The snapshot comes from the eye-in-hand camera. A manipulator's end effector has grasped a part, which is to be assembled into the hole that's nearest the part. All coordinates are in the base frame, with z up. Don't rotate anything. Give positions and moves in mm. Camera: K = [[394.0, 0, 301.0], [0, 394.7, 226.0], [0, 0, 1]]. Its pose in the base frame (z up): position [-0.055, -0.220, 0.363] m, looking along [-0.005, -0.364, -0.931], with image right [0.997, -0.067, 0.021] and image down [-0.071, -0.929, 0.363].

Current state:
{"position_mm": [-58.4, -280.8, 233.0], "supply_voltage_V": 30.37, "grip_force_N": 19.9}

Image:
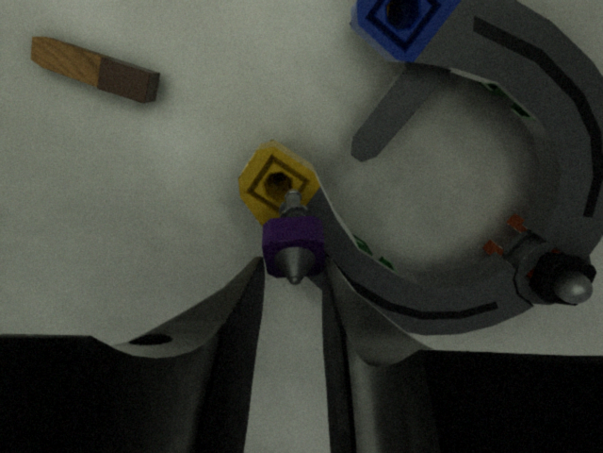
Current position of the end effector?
[-58.4, -280.8, 233.0]
